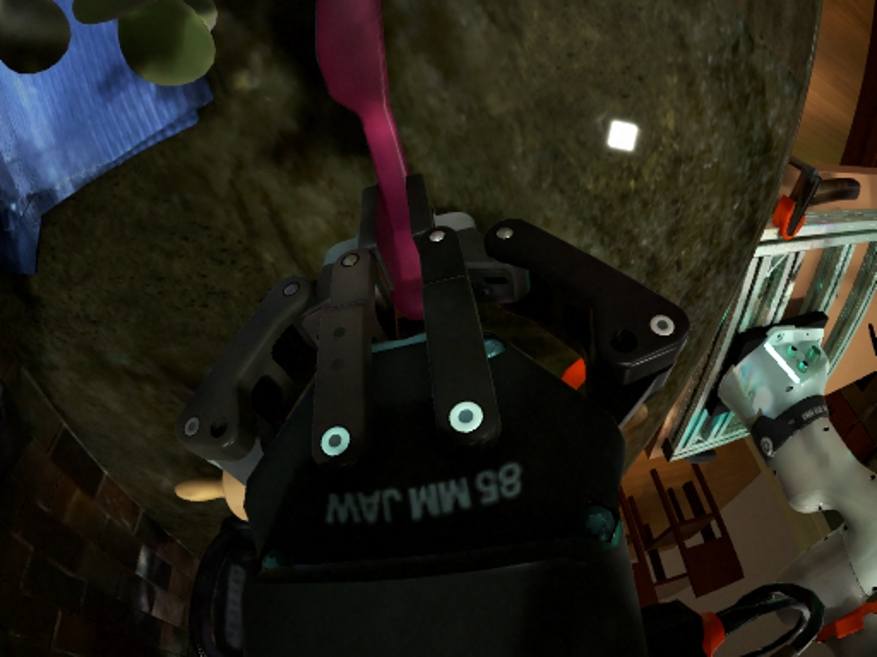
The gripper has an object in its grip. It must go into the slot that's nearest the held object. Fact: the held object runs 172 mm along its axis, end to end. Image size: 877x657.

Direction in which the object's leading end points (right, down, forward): [0.16, 0.74, 0.65]
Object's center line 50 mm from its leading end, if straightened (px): [401, 221]
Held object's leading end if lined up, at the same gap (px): [401, 318]
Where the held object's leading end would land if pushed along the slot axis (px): [424, 325]
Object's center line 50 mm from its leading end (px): [399, 222]
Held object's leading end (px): [423, 319]
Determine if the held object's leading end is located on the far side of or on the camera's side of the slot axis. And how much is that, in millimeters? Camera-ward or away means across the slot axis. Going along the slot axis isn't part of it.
Camera's side, 4.4 mm
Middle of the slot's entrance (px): [403, 324]
